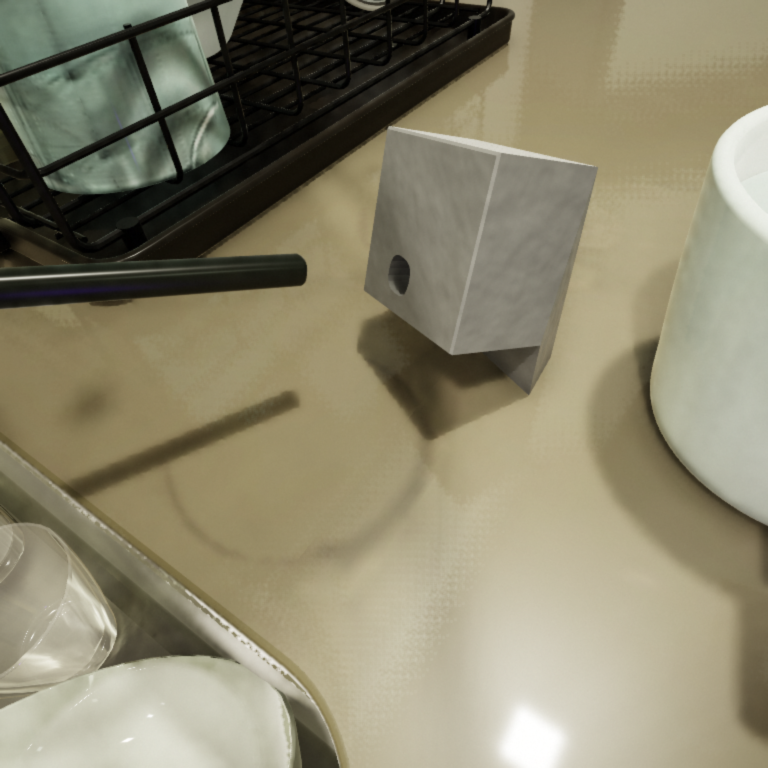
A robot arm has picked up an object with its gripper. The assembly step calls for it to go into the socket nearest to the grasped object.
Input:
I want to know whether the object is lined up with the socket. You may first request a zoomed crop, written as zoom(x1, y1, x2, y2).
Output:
zoom(170, 120, 470, 420)
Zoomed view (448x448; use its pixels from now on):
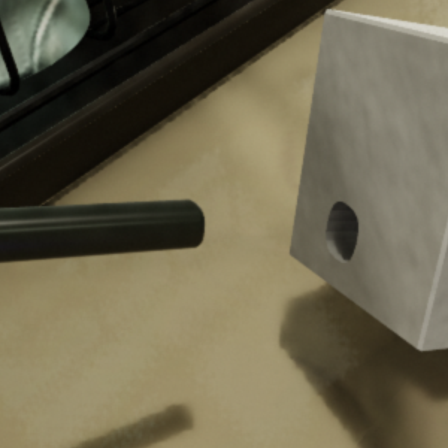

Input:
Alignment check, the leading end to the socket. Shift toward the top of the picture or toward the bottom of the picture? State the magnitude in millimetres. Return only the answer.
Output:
1.7 mm down

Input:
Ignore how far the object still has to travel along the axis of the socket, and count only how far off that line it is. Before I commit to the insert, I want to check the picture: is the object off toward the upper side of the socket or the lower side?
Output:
It's off toward the upper side in the picture.

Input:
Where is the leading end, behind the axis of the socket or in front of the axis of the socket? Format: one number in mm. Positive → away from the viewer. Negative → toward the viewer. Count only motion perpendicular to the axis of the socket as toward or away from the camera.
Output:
3.8

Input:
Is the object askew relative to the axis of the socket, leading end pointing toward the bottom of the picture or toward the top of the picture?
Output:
Up

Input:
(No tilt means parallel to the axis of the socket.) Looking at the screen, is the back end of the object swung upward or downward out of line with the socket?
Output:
downward

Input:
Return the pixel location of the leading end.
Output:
[199, 223]

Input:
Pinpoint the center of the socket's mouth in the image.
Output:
[341, 232]

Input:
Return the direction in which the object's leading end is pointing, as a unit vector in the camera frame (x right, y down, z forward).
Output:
[0.85, -0.17, 0.50]

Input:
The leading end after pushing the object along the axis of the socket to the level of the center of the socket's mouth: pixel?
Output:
[330, 222]

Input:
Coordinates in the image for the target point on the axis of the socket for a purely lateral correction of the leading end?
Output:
[208, 233]
